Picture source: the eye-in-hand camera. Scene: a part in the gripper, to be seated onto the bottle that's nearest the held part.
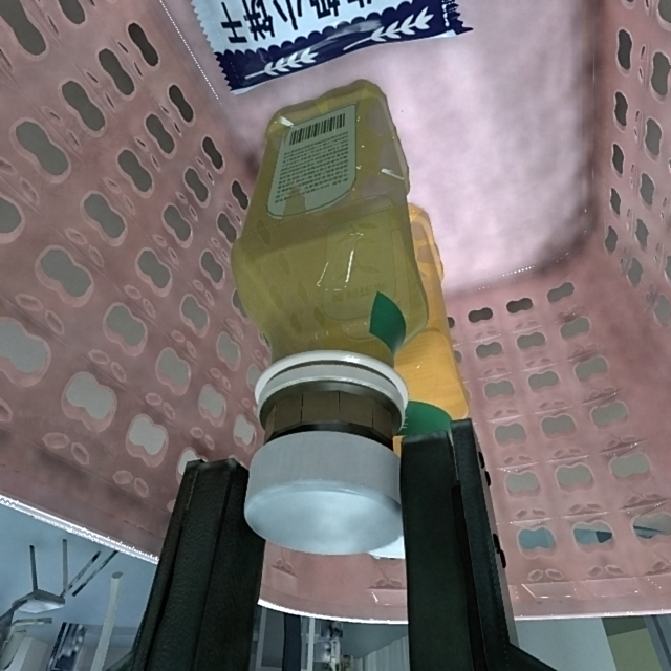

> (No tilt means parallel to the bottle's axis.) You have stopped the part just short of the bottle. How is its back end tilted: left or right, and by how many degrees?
Left, 2°
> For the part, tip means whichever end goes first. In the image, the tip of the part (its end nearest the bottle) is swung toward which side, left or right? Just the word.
right
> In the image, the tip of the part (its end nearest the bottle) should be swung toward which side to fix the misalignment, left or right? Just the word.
left
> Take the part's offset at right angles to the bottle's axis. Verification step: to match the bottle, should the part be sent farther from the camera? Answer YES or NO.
NO
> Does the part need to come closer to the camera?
Yes.
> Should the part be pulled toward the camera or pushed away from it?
pulled
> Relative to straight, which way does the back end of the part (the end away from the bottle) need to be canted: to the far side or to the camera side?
Far side
